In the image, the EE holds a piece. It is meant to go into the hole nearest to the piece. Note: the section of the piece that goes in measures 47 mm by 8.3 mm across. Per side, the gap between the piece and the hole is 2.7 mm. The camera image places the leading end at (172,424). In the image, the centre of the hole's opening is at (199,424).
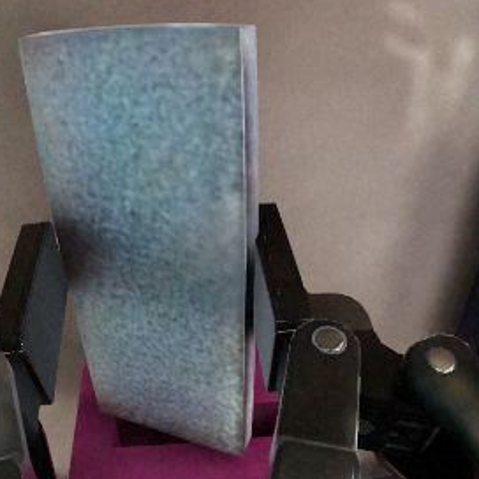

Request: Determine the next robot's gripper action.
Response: Twist the piece 27° counterclockwise, as seen from its tail end. Move the piece 8.0 mm right. Then guide it straight in.

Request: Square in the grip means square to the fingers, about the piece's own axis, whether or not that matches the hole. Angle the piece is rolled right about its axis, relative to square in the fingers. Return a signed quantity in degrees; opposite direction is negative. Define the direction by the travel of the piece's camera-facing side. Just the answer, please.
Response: -27

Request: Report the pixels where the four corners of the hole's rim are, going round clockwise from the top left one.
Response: (114,413), (281,401), (290,434), (111,447)

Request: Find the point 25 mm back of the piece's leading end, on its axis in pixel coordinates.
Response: (165,362)

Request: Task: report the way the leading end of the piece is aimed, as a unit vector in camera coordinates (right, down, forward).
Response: [0.07, 0.76, 0.65]

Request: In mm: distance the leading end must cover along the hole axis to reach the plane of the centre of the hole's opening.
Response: 1.0 mm

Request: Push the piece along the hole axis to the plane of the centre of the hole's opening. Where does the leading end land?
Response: (173,426)

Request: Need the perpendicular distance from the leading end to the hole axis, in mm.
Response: 8.0 mm
